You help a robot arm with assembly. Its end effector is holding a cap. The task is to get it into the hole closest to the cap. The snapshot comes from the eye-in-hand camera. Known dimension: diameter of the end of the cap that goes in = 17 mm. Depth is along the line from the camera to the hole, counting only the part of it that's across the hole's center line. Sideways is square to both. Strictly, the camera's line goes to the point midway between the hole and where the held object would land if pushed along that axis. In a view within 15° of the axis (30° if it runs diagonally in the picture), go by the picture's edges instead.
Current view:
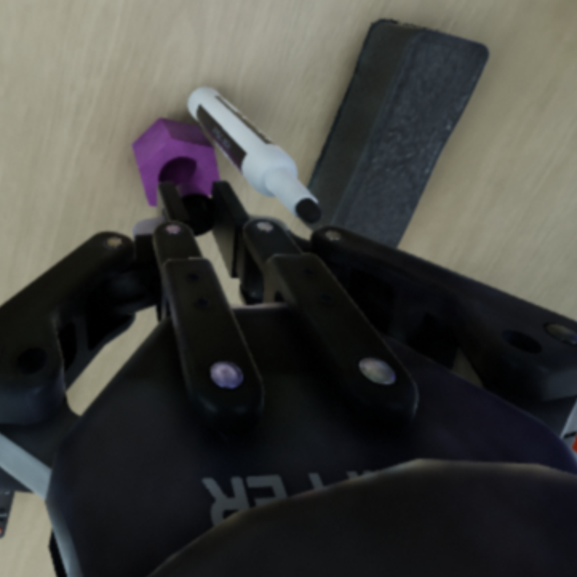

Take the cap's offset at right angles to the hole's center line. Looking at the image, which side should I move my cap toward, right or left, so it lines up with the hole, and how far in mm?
Right, 1.6 mm
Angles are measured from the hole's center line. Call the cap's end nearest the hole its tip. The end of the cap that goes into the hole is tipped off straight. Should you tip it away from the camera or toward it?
toward
